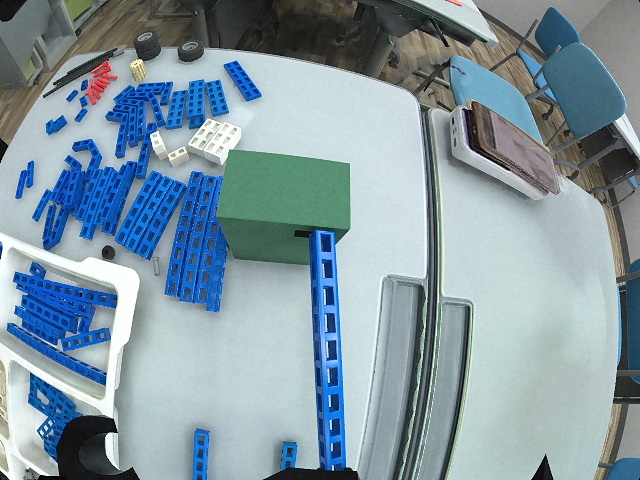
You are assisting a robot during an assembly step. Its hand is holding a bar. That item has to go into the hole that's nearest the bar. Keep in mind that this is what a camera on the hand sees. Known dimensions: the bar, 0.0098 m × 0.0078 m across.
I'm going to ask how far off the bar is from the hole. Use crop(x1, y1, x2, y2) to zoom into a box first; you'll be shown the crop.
crop(270, 210, 370, 310)
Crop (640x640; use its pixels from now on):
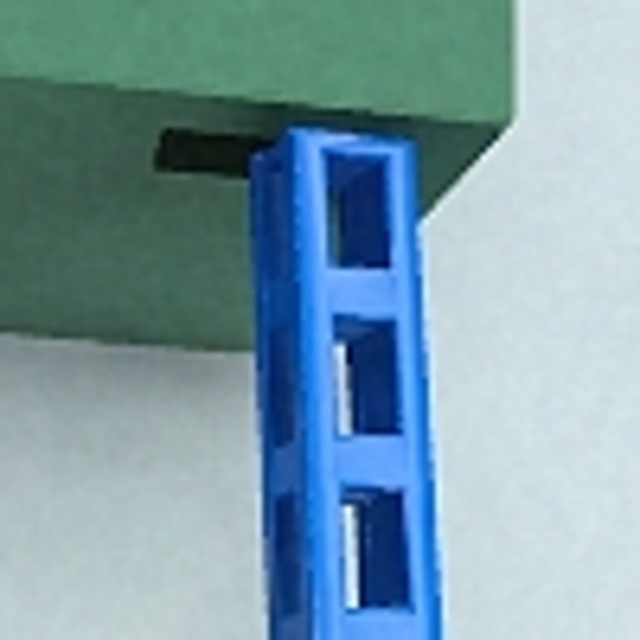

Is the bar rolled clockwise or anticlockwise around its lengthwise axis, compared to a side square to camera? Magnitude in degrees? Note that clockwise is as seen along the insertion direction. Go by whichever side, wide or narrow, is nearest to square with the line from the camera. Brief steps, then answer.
Across its leading end, its midline runs from (268, 141) to (390, 155)
Square to the camera, that would run from (262, 152) to (398, 145)
So it's rolled about 27° clockwise
Answer: clockwise, 27°

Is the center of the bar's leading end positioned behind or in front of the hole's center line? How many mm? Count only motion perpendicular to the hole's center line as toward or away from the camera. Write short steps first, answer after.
Leading end at (330, 148), hole at (234, 157)
Gap along the axis ≈ 0.9 mm
Pushed straight in, it lands at (330, 136)
Its miss has a component of 24.6 px toward the viewer
Scale that way ≈ 4.37 px/mm
Offset = 24.6 / 4.37 = 5.6 mm
Answer: in front, 5.6 mm

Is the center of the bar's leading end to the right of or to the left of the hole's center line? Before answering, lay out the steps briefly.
Leading end at (330, 148), hole at (234, 157)
Gap along the axis ≈ 0.9 mm
Pushed straight in, it lands at (330, 136)
Its miss has a component of 94.9 px to the right
Scale that way ≈ 13.61 px/mm
Offset = 94.9 / 13.61 = 7.0 mm
Answer: right

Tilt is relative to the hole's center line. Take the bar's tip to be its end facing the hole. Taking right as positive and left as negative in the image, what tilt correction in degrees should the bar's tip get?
5°

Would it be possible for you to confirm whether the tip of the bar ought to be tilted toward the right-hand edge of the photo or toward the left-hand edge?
It ought to be tilted toward the right-hand edge.

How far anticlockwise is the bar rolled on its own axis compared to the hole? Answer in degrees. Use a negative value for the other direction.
-14

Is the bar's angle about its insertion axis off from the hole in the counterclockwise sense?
No.

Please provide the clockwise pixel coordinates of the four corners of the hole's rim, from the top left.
(162, 127), (327, 143), (301, 183), (147, 169)

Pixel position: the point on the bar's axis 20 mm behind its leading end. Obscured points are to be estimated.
(344, 424)

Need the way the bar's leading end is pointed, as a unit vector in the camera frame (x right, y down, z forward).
[-0.05, -0.95, 0.30]

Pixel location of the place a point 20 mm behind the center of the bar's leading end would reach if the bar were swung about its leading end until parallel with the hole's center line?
(321, 424)
